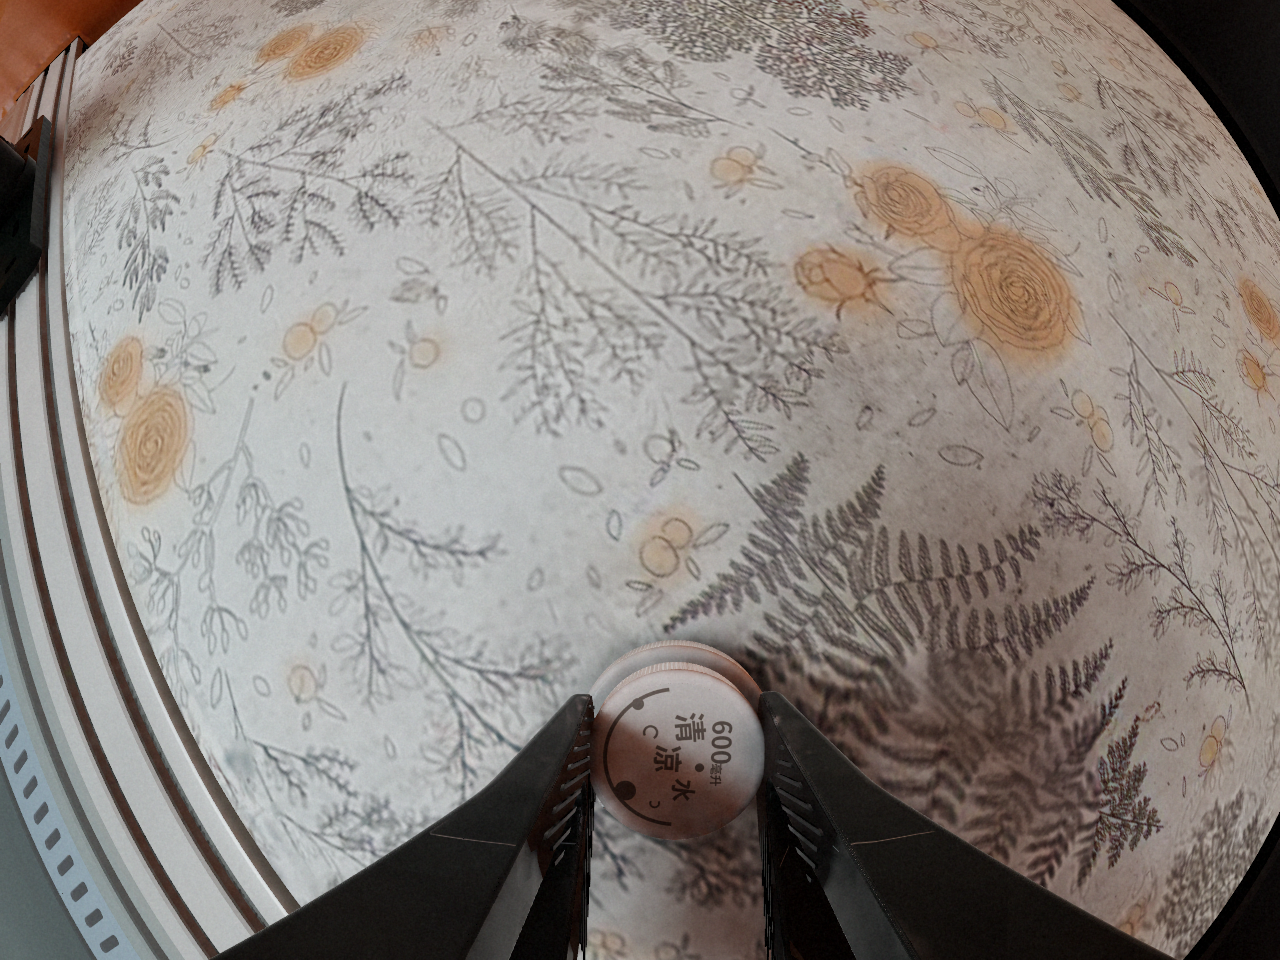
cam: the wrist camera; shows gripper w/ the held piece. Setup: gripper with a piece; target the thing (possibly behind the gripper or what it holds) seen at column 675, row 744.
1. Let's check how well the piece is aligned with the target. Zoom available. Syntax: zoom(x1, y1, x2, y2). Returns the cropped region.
zoom(510, 560, 870, 920)
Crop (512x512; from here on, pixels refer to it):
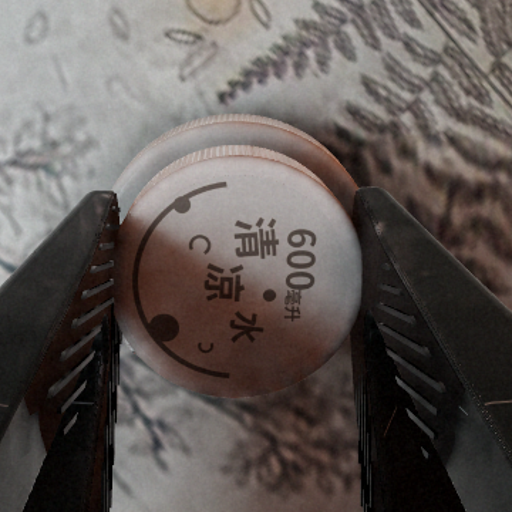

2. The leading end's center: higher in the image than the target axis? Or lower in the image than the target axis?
higher

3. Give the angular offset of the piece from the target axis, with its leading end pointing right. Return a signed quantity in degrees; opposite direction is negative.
-1

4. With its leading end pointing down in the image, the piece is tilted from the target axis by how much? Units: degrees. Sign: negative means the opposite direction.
2

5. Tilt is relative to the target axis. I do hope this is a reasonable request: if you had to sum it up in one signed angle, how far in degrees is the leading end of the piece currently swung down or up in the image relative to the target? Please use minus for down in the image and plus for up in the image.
-2°
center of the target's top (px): (234, 263)
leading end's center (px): (234, 257)
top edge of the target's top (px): (234, 121)
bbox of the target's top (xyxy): [91, 122, 378, 393]
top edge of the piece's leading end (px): (234, 144)
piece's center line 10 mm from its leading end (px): (236, 272)
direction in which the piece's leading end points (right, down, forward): [0.04, 0.26, 0.96]

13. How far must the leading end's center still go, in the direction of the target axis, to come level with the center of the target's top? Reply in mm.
Hard to tell when looking along the axis: probably 3 to 15 mm. A side view would help.
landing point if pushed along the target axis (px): (234, 249)
